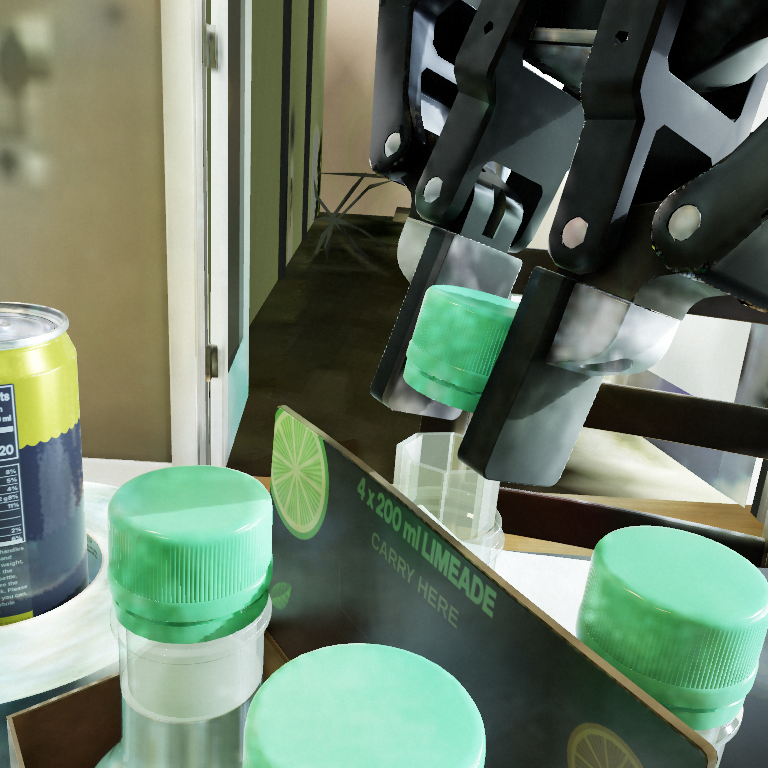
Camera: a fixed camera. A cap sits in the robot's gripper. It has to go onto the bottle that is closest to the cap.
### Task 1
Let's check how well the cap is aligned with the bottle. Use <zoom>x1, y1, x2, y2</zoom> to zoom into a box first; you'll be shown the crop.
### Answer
<zoom>330, 270, 640, 580</zoom>
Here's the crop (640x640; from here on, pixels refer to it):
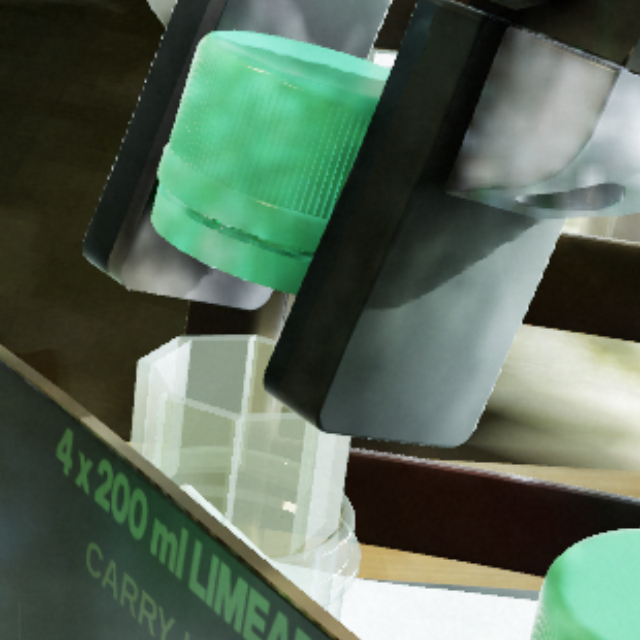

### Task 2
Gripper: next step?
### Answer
Swing the cap's top 10° left and 4° towards the camera, pivoting on its lower end. Shift the cap 2 mm left and 4 mm towards the camera. Then slide it straight on.
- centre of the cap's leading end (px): [277, 253]
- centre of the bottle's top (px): [246, 375]
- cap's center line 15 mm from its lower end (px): [323, 103]
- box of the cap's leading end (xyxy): [149, 205, 404, 306]
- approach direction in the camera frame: [-0.07, 0.94, 0.33]
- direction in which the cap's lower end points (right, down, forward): [-0.26, 0.93, 0.27]
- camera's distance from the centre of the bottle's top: 15.8 cm
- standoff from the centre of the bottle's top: 11 mm
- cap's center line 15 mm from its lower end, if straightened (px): [295, 100]
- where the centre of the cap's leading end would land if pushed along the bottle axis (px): [264, 361]
